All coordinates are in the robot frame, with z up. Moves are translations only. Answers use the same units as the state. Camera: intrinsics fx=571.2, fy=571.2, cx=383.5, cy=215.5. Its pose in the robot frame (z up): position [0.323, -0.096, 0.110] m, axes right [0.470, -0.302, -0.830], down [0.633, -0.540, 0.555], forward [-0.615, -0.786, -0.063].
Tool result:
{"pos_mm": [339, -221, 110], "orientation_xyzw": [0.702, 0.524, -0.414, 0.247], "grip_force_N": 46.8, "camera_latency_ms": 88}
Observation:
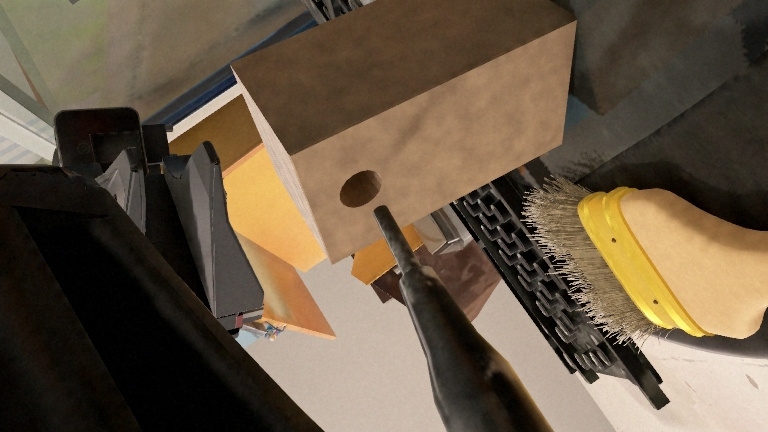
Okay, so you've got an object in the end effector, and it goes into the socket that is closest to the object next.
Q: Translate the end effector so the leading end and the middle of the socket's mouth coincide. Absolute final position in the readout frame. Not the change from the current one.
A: [330, -220, 111]
